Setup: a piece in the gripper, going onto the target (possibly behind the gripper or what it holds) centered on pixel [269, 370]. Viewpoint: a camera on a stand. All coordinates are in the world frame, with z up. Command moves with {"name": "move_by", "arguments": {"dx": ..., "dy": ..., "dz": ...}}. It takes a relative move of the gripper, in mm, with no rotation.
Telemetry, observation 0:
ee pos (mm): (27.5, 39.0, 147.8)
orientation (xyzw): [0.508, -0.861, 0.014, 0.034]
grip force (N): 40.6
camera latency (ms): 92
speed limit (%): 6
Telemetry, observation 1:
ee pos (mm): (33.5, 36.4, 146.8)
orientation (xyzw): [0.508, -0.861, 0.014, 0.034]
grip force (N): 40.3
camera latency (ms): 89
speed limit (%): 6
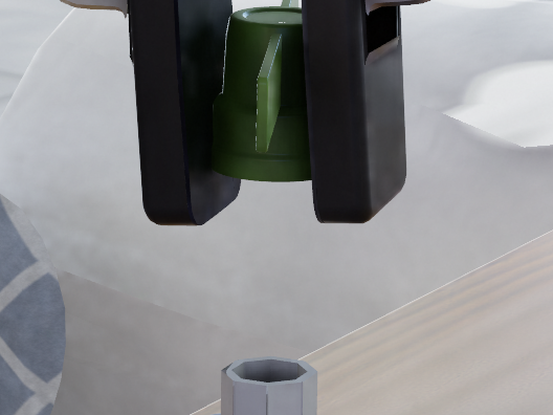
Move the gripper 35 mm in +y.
{"name": "move_by", "arguments": {"dx": 0.0, "dy": 35.0, "dz": 0.0}}
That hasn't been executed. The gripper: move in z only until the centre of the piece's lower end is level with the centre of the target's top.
{"name": "move_by", "arguments": {"dx": 0.0, "dy": 0.0, "dz": -28.3}}
